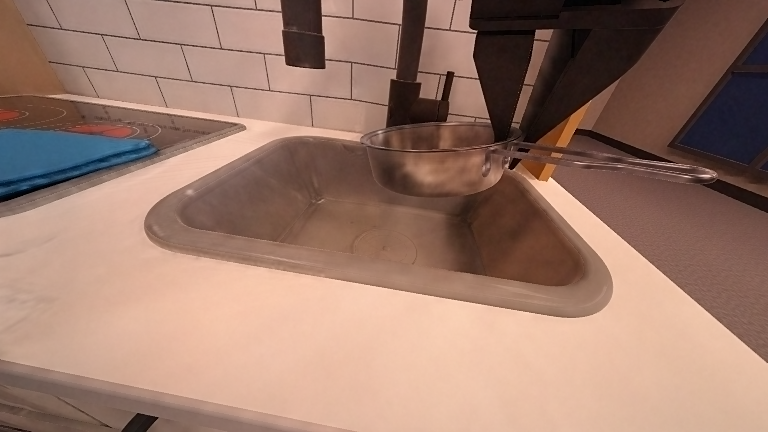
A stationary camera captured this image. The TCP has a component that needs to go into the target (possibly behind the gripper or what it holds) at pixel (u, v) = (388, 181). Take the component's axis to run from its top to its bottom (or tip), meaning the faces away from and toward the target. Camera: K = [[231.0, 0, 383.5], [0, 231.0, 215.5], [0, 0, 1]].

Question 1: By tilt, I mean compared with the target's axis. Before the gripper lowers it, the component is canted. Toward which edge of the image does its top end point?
Left
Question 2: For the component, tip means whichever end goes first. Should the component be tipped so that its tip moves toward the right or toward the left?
Its tip should move toward the left.
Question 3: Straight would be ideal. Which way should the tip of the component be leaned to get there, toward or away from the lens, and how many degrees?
Away from the lens, 3.8°
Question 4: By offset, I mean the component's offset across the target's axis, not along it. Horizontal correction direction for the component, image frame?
left
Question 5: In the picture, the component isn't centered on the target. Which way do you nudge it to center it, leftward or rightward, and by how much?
Leftward, 32.2 mm
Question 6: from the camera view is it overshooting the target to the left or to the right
to the right
